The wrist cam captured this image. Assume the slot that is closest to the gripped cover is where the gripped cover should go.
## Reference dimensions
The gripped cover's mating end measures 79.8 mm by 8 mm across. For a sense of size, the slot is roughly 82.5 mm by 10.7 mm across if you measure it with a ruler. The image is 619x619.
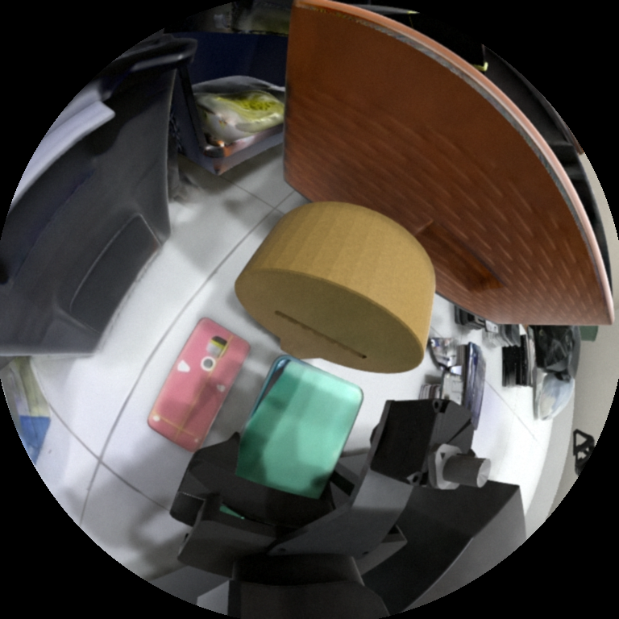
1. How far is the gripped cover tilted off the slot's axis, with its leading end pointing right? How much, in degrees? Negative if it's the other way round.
0

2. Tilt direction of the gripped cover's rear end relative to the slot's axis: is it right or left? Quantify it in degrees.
0 deg

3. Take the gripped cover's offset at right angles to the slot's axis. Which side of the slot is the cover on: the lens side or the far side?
the far side

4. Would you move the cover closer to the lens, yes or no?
Yes

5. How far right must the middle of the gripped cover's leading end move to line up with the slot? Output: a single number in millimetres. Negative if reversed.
-13

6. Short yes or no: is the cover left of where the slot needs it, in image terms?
No
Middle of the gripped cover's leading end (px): (325, 371)
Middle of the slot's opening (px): (322, 336)
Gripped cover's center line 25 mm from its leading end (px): (312, 400)
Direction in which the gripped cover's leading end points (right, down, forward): [0.39, -0.84, 0.38]
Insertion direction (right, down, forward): [0.40, -0.83, 0.39]
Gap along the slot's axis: 23 mm
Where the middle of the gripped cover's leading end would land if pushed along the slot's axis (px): (335, 345)
